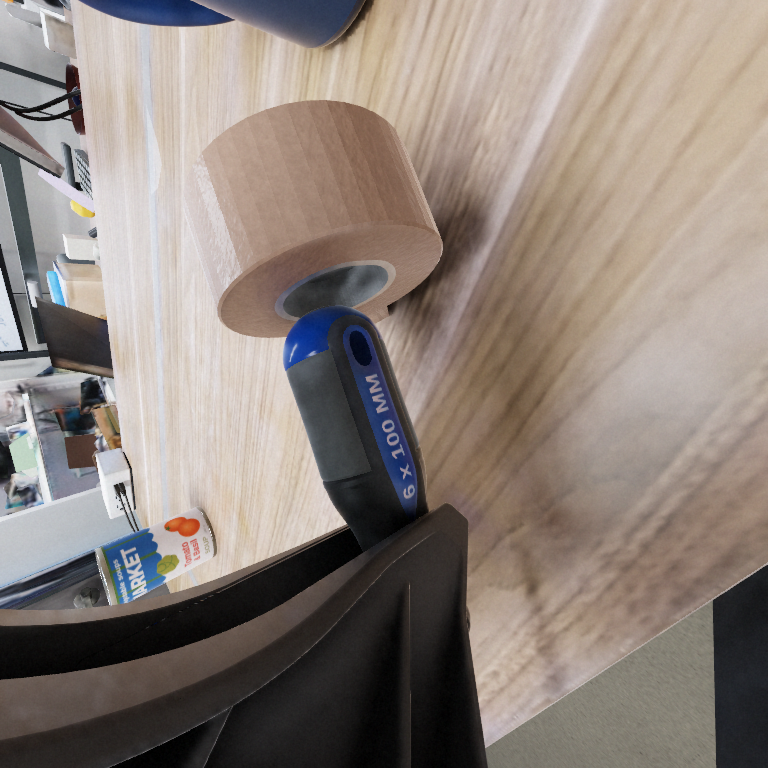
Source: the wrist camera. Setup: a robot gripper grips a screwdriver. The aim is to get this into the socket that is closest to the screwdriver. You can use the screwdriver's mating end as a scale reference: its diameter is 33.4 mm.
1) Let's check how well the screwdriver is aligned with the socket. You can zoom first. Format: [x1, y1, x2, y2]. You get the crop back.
[170, 230, 550, 610]
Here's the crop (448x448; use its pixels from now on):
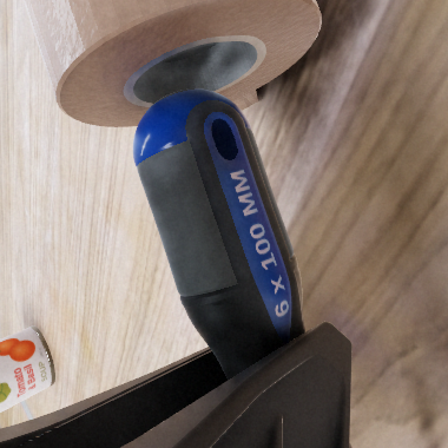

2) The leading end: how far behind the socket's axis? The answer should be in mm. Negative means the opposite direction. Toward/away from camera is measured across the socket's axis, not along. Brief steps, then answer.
Leading end at (177, 96), socket at (197, 75)
Gap along the axis ≈ 1.6 mm
Pushed straight in, it lands at (175, 91)
Its miss has a component of 8.2 px away from the viewer
Scale that way ≈ 1.29 px/mm
Offset = 8.2 / 1.29 = 6.4 mm
Answer: 6.4

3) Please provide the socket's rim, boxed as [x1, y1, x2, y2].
[133, 41, 257, 103]

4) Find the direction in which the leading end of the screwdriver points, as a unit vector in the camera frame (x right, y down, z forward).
[-0.33, -0.94, 0.05]
